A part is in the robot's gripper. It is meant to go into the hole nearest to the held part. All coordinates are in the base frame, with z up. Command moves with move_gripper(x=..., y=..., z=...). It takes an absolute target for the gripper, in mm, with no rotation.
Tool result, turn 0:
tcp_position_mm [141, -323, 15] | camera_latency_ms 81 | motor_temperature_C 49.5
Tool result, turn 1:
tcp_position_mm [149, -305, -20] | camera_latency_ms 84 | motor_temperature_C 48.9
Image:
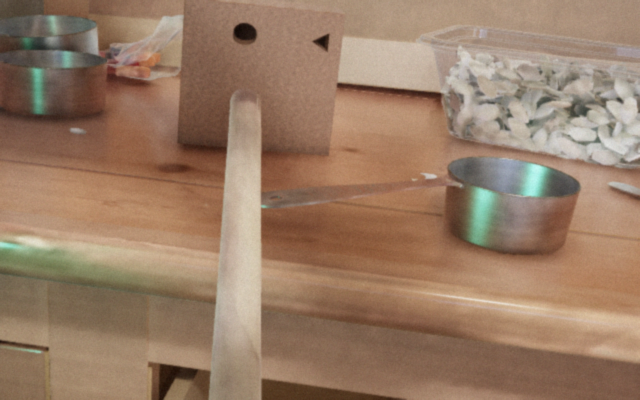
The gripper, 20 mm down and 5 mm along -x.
move_gripper(x=144, y=-305, z=-40)

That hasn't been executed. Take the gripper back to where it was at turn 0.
move_gripper(x=141, y=-323, z=15)
